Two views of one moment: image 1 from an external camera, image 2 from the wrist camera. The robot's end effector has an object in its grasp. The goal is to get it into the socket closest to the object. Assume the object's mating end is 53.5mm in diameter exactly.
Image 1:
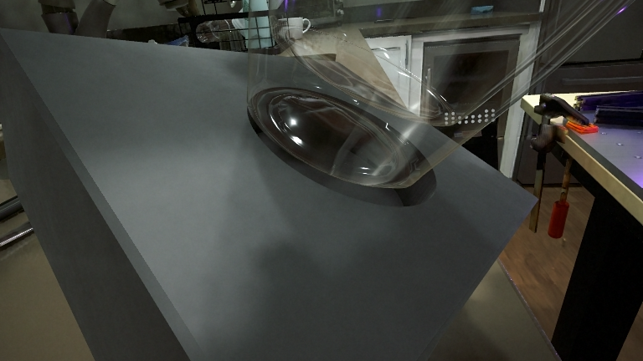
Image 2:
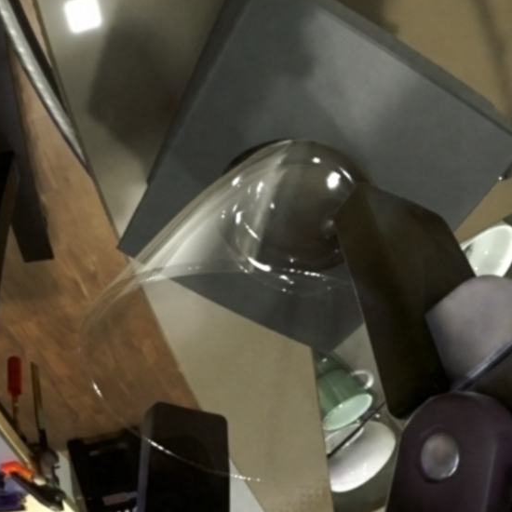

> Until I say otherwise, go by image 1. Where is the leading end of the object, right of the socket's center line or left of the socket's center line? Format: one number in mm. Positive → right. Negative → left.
-3

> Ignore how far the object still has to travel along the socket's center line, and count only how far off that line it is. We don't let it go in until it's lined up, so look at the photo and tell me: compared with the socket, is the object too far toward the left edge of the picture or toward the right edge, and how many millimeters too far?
Toward the left edge, 3 mm

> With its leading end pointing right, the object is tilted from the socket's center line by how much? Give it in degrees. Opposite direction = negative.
-1

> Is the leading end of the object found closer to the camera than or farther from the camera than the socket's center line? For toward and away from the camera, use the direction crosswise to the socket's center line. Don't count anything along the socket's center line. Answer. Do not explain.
closer

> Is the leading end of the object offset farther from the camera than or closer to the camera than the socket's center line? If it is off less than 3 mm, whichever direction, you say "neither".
closer
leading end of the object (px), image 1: [335, 133]
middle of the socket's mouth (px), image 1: [346, 137]
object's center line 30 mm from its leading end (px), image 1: [396, 11]
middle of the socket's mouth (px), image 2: [293, 213]
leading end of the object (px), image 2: [302, 201]
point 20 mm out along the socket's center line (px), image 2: [287, 251]
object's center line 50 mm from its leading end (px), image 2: [284, 317]
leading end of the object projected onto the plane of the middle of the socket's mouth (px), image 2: [302, 197]
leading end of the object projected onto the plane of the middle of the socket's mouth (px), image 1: [331, 141]
